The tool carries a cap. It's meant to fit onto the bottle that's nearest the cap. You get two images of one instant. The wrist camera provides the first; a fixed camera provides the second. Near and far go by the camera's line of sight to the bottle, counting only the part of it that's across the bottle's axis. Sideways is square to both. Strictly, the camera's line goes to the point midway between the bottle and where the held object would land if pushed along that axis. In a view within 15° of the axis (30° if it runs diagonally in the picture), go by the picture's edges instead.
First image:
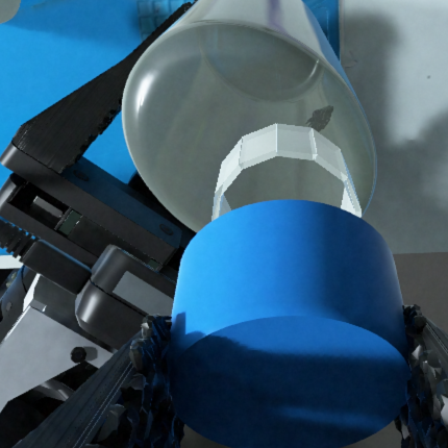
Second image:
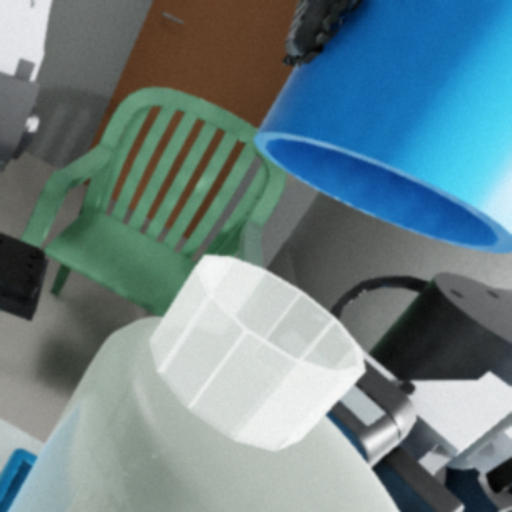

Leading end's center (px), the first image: (287, 280)
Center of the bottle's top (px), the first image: (286, 220)
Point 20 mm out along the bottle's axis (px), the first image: (288, 270)
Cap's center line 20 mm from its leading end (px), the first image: (290, 384)
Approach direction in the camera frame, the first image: [-0.03, -0.32, 0.95]
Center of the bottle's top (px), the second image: (278, 308)
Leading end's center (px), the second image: (368, 192)
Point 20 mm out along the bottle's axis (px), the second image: (351, 211)
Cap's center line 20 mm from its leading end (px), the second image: (448, 67)
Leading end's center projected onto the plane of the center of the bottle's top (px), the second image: (279, 309)
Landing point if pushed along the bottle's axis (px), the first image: (285, 219)
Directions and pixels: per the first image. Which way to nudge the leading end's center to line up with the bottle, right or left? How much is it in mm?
Right, 0.2 mm
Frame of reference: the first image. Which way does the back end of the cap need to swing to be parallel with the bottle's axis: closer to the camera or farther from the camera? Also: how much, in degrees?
Closer, 17 degrees
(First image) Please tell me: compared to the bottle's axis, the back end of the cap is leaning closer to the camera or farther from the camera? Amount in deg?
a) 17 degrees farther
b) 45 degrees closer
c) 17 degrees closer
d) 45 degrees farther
a
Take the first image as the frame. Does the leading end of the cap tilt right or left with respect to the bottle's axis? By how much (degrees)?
Right, 1 degree
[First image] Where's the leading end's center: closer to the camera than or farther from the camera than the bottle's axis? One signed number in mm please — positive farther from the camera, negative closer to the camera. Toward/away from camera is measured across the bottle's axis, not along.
-0.3
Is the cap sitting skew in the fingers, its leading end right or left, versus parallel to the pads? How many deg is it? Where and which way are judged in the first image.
0 degrees
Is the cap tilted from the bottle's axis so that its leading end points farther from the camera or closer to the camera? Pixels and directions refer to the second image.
Closer
